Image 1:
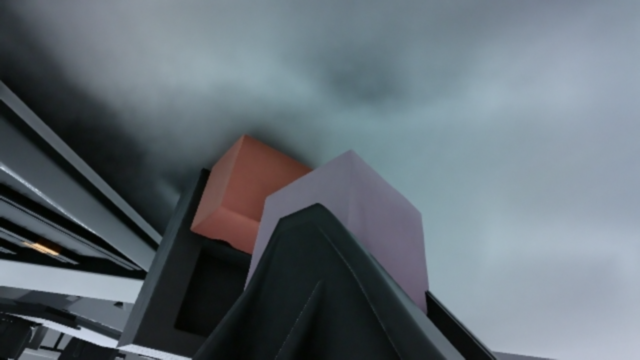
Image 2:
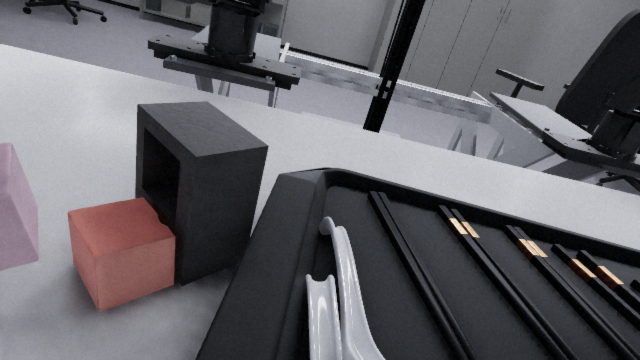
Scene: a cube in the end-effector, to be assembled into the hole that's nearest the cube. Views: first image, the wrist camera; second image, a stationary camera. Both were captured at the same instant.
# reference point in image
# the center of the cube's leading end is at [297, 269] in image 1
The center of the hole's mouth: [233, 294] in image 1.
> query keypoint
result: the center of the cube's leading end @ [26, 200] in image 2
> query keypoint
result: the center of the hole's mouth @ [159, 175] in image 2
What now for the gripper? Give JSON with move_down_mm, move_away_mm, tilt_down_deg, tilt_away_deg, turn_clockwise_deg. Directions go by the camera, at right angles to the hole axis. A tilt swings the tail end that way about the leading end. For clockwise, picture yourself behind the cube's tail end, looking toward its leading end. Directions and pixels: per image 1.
{"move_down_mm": 0.3, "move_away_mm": 0.4, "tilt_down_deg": 0, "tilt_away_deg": -16, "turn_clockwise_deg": -3}
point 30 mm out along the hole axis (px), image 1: [265, 282]
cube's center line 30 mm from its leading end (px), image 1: [378, 238]
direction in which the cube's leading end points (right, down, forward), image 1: [-0.73, 0.40, 0.55]
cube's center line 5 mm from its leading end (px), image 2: [10, 203]
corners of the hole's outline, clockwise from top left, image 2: [144, 126], [180, 161], [174, 226], [142, 187]
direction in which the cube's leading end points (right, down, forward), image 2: [0.85, -0.21, 0.48]
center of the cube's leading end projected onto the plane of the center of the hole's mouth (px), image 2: [159, 176]
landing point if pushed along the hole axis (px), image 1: [232, 294]
